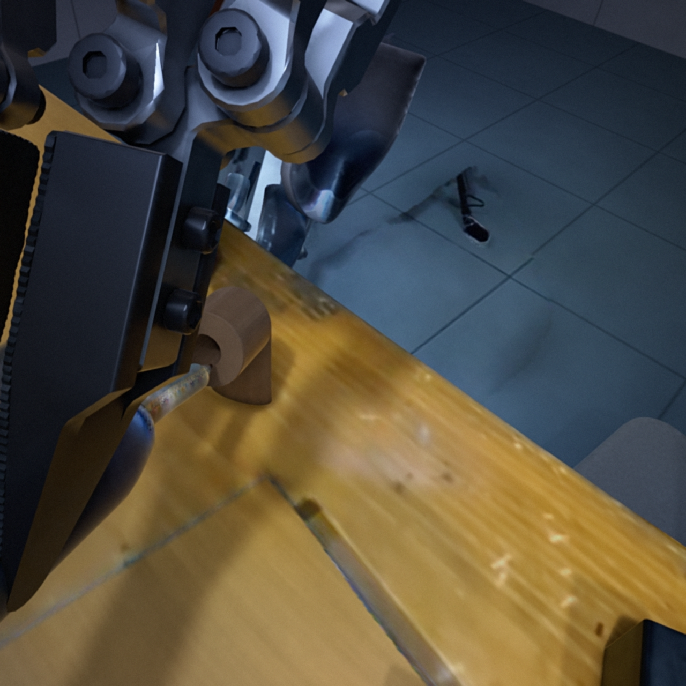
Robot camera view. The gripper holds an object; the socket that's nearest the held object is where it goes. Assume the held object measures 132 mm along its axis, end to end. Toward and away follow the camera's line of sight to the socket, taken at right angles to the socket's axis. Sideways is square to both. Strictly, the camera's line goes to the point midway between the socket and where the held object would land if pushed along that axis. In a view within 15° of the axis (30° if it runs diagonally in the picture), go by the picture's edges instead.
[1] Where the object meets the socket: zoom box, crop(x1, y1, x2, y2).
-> crop(150, 310, 270, 430)
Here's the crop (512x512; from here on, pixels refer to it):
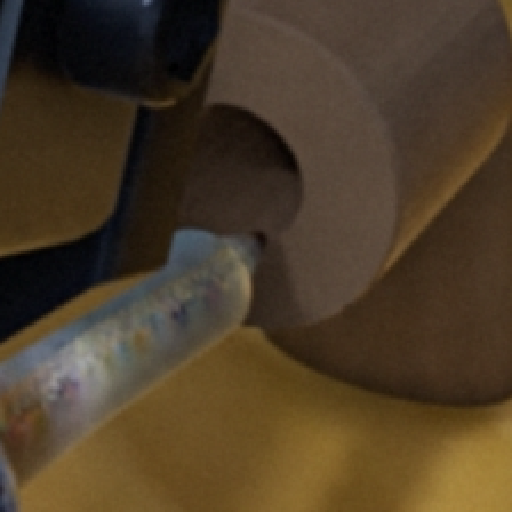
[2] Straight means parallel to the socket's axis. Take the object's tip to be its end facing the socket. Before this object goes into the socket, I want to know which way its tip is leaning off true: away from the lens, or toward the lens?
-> Away from the lens
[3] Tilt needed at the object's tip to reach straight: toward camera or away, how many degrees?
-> Toward, 6.7°
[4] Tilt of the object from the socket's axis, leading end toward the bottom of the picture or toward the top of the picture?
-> down
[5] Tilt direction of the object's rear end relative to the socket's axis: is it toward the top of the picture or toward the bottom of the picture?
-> up
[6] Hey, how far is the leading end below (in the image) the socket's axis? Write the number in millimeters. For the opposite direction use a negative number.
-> 3.9
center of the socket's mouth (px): (234, 173)
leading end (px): (260, 237)
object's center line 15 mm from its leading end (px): (153, 323)
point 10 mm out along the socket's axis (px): (158, 242)
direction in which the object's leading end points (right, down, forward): [0.19, -0.28, 0.94]
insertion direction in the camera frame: [0.24, -0.39, 0.89]
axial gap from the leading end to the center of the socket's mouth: 2.2 mm
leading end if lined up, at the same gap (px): (218, 188)
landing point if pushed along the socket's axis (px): (275, 222)
